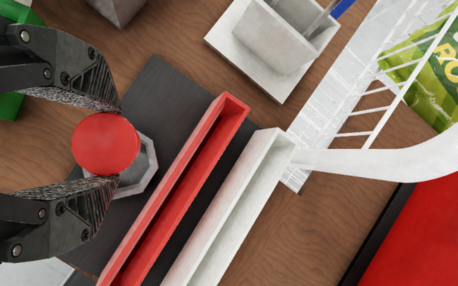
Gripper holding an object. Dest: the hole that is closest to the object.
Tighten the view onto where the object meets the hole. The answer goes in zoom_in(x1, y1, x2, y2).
zoom_in(30, 50, 180, 200)
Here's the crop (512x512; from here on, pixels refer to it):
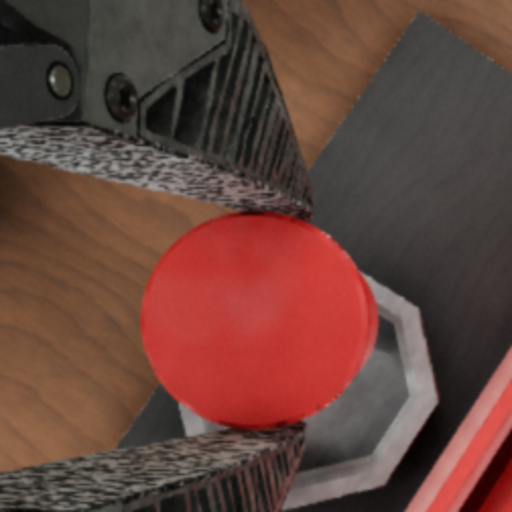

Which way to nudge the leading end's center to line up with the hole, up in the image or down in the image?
down

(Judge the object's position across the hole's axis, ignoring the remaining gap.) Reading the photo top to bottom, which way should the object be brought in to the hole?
Toward the bottom

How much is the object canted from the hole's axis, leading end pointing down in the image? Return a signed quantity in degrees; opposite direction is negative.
0

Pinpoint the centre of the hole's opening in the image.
(307, 380)

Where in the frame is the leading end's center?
(301, 321)

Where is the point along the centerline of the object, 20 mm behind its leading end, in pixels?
(275, 320)

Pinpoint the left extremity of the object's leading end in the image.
(223, 321)

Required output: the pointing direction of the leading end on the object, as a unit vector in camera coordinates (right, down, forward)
[-0.10, 0.01, 0.99]

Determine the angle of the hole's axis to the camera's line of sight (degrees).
7

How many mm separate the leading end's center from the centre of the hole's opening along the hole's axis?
Hard to tell when looking along the axis: probably 0 to 22 mm. A side view would settle it.

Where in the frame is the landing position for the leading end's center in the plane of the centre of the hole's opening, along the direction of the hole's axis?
(308, 321)
